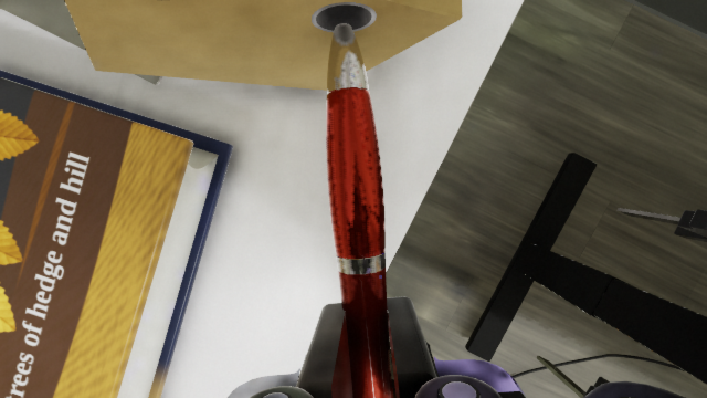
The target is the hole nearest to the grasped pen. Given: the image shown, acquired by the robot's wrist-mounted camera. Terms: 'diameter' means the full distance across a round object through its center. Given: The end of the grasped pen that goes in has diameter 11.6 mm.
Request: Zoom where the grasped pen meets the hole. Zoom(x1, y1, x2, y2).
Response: zoom(190, 0, 470, 280)
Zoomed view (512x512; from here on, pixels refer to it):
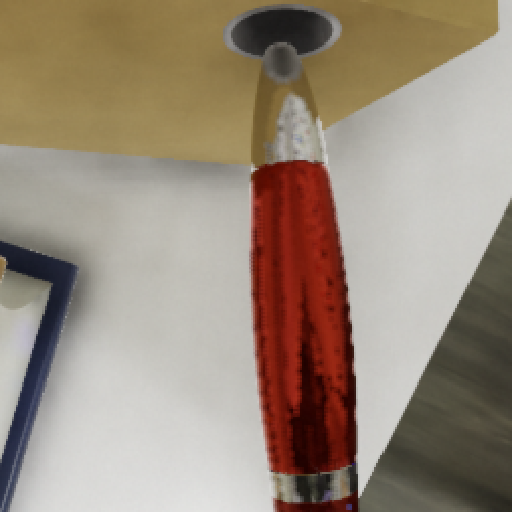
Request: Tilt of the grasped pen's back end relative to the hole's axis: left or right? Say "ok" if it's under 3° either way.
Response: ok
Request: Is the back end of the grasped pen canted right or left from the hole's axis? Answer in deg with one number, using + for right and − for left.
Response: 0.8
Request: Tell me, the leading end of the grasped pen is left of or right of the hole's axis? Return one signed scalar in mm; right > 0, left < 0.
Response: -0.3
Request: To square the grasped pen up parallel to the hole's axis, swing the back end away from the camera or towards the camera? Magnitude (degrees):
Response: Towards, 1.4°
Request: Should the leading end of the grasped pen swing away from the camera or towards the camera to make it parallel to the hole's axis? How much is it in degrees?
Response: Away, 1.4°
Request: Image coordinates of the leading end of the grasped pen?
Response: [280, 48]
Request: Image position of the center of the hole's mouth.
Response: [281, 34]
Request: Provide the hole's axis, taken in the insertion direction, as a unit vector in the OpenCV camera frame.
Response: [-0.06, -1.00, -0.06]
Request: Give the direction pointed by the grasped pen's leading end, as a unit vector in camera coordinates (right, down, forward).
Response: [-0.08, -0.99, -0.08]
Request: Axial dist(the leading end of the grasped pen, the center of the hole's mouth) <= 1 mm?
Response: Yes
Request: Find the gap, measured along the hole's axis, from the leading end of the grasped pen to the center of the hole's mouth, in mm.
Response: 0.6 mm
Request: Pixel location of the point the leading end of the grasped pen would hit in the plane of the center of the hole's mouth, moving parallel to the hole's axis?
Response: [279, 43]
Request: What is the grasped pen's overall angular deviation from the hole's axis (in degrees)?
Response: 1.6°
